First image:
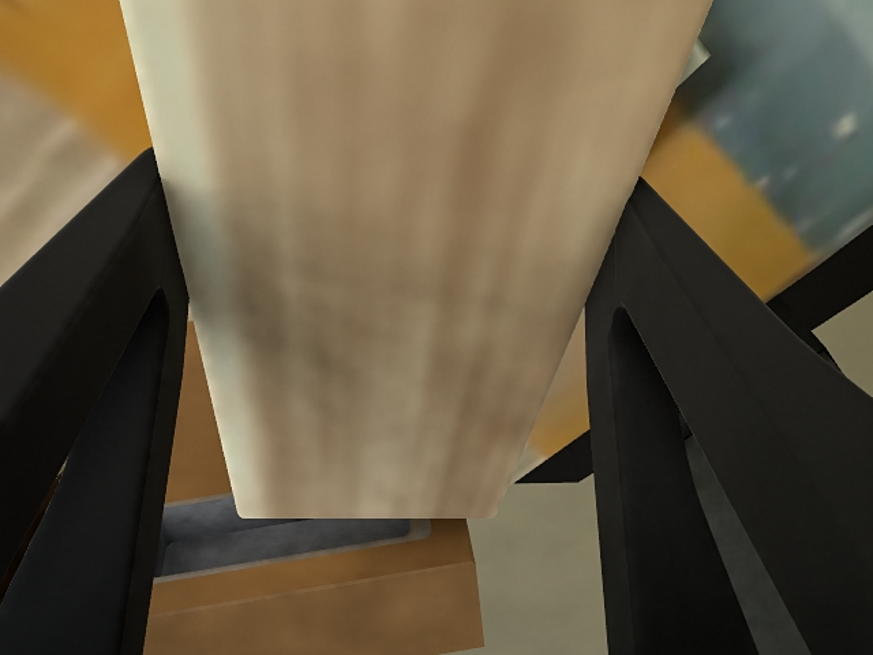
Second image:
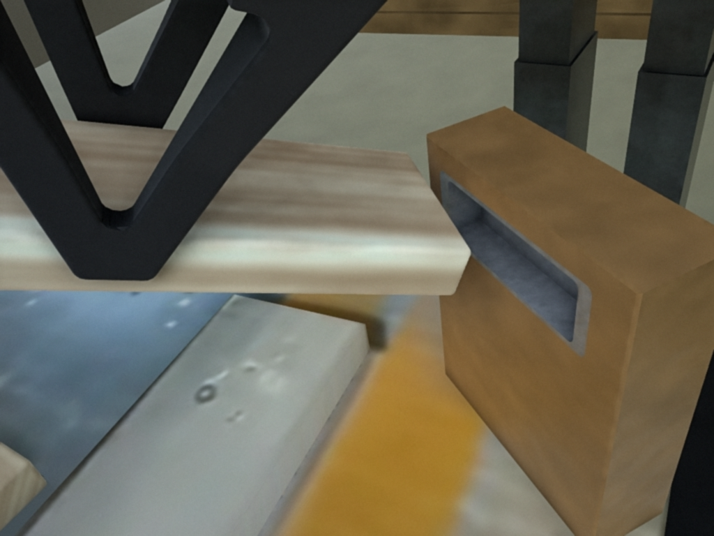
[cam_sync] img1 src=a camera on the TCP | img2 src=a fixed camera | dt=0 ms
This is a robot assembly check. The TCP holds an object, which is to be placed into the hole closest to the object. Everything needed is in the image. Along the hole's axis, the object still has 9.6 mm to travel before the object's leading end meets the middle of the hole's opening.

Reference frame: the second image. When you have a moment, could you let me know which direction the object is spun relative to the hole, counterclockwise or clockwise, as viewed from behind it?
Clockwise
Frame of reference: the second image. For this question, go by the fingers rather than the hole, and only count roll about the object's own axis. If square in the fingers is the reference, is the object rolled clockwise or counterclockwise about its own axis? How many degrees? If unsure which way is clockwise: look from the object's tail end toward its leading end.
1.2 degrees counterclockwise
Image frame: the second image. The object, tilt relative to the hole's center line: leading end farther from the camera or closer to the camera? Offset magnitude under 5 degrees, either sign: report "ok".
Farther
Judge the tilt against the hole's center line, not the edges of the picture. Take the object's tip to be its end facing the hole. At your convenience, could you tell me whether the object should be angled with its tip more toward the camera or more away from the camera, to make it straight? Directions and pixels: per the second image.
Toward
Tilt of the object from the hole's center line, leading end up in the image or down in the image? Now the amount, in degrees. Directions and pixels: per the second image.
22.0 degrees down
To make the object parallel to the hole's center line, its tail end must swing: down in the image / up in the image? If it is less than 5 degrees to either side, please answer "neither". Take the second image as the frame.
Down
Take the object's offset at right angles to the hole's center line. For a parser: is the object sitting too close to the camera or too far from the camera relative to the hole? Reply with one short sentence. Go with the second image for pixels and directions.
It is too far from the camera.
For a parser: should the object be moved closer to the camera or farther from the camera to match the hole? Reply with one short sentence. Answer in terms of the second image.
It should be moved closer to the camera.
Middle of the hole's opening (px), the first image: (277, 522)
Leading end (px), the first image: (369, 486)
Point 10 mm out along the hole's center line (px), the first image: (266, 486)
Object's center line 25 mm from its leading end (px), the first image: (375, 423)
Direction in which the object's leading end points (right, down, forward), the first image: [-0.11, 0.57, 0.81]
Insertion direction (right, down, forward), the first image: [0.10, 0.82, 0.57]
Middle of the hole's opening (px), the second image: (504, 254)
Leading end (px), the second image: (430, 218)
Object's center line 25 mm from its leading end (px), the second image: (340, 212)
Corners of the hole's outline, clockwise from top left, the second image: (447, 178), (578, 284), (572, 344), (450, 233)
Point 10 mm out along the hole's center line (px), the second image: (470, 269)
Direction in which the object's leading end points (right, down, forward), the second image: [0.94, 0.02, 0.34]
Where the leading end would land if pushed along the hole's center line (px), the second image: (461, 205)
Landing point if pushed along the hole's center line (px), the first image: (376, 520)
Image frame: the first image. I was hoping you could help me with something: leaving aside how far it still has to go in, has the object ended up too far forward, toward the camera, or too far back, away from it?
forward
